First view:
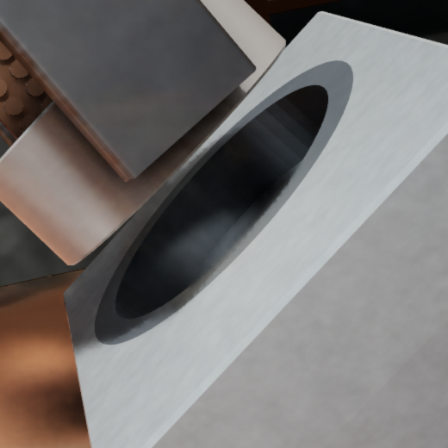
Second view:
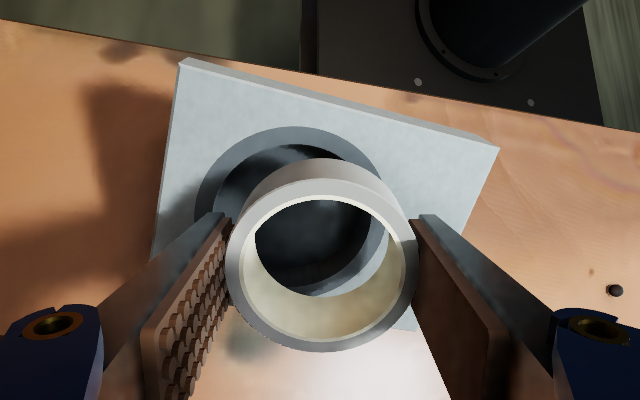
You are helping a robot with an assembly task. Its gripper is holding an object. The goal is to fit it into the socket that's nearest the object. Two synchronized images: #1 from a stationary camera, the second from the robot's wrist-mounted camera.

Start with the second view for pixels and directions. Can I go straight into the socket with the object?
Not yet. Swing the object's tail end 6° right and 5° away from the camera, pivoting on its leading end. Move the object 7 mm left and 2 mm towards the camera. Then guide it straight in.
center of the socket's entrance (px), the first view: [217, 200]
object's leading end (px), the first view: [176, 155]
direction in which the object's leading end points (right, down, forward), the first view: [0.72, 0.69, 0.01]
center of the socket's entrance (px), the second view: [293, 221]
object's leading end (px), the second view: [321, 239]
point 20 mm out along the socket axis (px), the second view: [299, 256]
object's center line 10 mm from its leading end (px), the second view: [321, 256]
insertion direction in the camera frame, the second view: [-0.13, -0.40, 0.91]
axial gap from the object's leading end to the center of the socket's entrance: 11 mm
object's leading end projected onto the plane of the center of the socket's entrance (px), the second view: [316, 221]
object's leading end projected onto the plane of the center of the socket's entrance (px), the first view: [230, 202]
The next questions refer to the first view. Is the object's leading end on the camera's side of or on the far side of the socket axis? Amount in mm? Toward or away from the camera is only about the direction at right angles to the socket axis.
7 mm to the camera's side
